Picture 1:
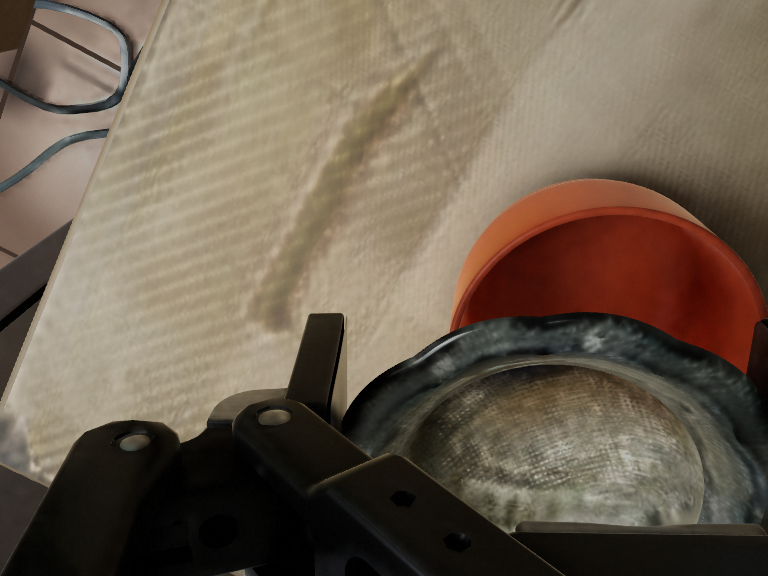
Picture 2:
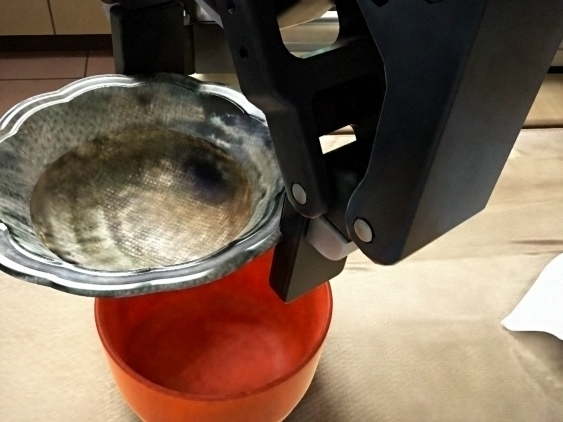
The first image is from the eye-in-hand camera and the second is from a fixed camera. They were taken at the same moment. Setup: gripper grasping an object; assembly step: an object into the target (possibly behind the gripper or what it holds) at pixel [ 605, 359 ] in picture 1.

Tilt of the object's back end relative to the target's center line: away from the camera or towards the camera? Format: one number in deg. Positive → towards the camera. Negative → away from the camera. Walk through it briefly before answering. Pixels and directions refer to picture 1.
If it were straight, the object would be seen about 35° from end-on
It's seen about 34° from end-on
Its back end leans 35 - 34 = 1° towards the camera, so its leading end points away from the camera
Answer: 1

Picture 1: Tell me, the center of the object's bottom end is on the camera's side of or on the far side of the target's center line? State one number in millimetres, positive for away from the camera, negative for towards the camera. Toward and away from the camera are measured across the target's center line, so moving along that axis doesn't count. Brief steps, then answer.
Picture 1: leading end at (541, 452), target at (605, 359)
Picture 2: leading end at (147, 235), target at (215, 291)
Let g be the gap along the axis, d the offset away from picture 1's camera, and s the offset to the right in picture 1
s ≈ -19.4 mm
In picture 1 it looks 14.8 mm out along the axis: 0.49 g + 0.87 d + 0.09 s = 14.8
In picture 2 it looks 16.9 mm out along the axis: 0.61 g - 0.61 d - 0.51 s = 16.9
Solving: g = 19.5 mm, d = 8.0 mm
Answer: 8.0

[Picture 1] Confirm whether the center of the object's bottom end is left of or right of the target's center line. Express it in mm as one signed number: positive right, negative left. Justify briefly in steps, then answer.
Leading end at (541, 452), target at (605, 359)
Gap along the axis ≈ 19.7 mm
Pushed straight in, it lands at (532, 406)
Its miss has a component of 82.5 px left
Scale that way ≈ 4.25 px/mm
Offset = 82.5 / 4.25 = 19.4 mm
Answer: -19.4

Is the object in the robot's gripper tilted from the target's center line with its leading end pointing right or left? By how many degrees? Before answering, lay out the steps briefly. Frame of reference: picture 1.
Leading end at (541, 452)
20 mm back along its center line: (549, 509)
If it were straight, that would be at (551, 510)
The difference has a component of 1.2 px left
At about 5.09 px/mm, that's 1.2 / 5.09 = 0.2 mm
Its back end leans asin(0.2 / 20) = 1° that way, so its leading end points right
Answer: right, 1°
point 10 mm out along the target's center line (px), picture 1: (613, 380)
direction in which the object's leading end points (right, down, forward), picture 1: [0.10, -0.38, 0.92]
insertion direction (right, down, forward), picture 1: [0.08, -0.38, 0.92]
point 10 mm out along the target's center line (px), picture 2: (215, 271)
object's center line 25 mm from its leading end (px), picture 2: (140, 171)
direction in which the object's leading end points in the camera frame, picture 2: [-0.07, 0.72, 0.69]
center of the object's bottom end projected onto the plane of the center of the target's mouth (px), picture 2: (152, 277)
